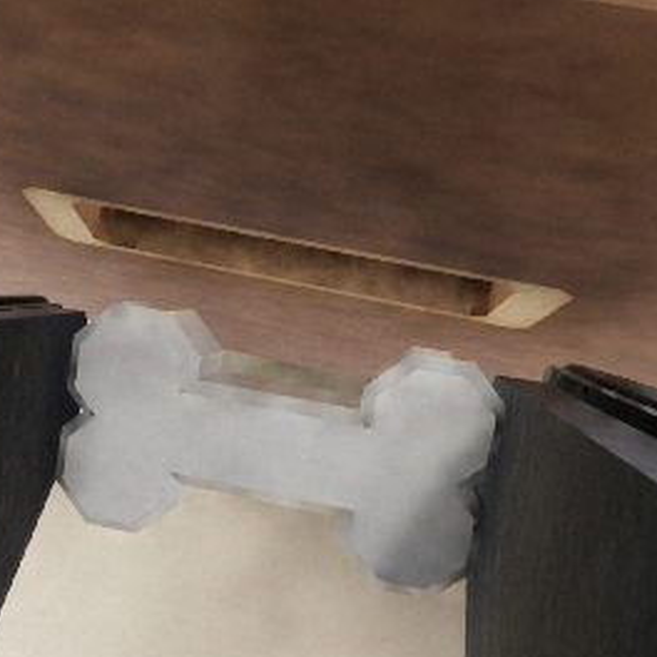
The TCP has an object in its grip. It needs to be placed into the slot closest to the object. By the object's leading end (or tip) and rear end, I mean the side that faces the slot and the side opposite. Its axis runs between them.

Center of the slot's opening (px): (286, 262)
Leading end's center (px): (294, 329)
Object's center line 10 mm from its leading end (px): (273, 456)
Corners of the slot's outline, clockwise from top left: (67, 199), (521, 287), (483, 318), (96, 241)
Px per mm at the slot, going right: 12.9
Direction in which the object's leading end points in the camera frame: [0.15, -0.98, -0.15]
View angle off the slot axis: 75°
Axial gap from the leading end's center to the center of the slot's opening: 5.2 mm
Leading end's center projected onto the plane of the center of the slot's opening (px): (308, 264)

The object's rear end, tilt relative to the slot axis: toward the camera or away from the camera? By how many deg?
14° away

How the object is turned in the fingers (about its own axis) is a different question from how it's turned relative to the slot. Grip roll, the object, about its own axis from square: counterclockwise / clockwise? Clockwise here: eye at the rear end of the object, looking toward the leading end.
Counterclockwise

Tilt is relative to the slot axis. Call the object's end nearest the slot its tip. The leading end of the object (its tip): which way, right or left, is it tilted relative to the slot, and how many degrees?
Left, 3°

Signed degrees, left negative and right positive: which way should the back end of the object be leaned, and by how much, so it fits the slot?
-3°

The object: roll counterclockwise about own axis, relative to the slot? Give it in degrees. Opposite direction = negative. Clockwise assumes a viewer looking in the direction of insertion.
6

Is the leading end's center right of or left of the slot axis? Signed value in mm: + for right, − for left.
1.7

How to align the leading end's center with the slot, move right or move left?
Left
